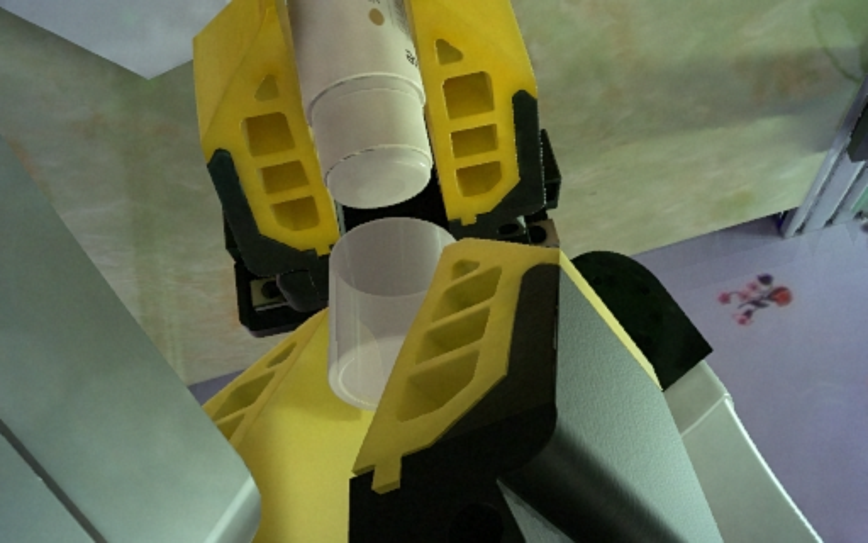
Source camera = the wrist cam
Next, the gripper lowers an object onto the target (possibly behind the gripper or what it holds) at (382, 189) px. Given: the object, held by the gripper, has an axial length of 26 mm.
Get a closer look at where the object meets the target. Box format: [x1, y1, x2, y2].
[270, 90, 610, 430]
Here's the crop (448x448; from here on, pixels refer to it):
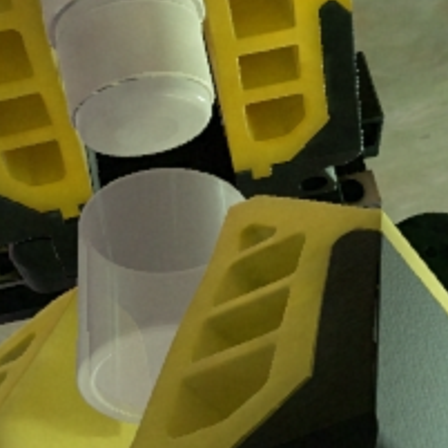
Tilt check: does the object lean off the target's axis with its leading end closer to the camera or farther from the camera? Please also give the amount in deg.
farther, 18°
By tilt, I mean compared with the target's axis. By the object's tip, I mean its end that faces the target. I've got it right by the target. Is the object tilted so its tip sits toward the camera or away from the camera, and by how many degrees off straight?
Tip away from the camera, 18°
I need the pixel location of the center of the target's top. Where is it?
(148, 131)
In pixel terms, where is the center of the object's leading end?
(165, 224)
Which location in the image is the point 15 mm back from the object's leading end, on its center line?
(171, 310)
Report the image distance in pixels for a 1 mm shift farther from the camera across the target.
2.9
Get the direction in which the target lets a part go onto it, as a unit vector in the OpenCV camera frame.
[-0.21, -0.92, 0.32]
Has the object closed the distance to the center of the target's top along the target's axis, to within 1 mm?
no
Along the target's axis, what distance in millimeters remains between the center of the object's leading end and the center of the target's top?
15 mm
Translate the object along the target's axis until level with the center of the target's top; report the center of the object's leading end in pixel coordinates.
(146, 132)
